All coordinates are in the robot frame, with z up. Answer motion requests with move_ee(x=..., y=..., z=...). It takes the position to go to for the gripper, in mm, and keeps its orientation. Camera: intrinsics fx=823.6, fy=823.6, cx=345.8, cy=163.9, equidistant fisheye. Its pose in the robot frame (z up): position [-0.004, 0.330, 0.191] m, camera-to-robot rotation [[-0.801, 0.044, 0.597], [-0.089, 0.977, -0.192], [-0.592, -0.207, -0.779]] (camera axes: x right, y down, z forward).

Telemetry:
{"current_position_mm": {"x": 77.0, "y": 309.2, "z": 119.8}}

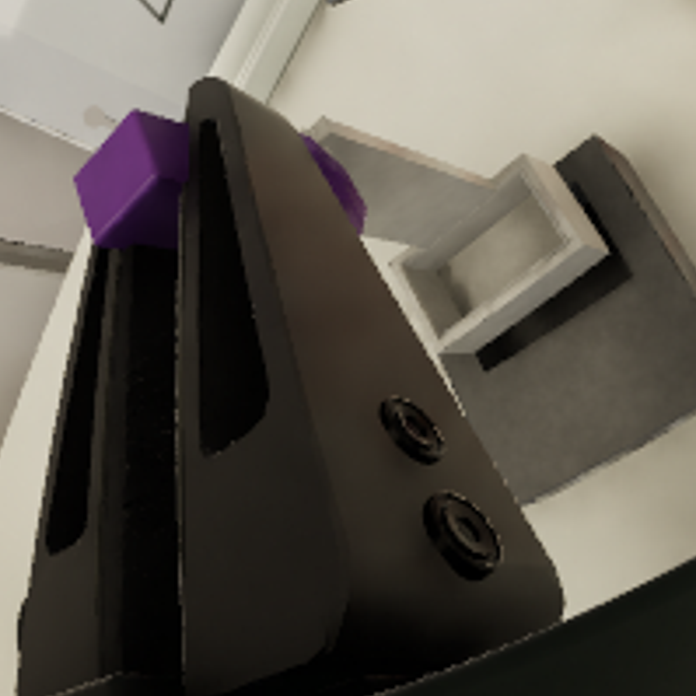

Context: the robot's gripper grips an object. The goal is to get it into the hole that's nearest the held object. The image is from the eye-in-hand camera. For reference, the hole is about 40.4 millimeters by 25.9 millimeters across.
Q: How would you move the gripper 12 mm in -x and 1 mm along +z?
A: move_ee(x=65.0, y=309.2, z=120.8)
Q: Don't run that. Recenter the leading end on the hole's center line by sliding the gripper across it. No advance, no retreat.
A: move_ee(x=75.7, y=312.0, z=119.8)
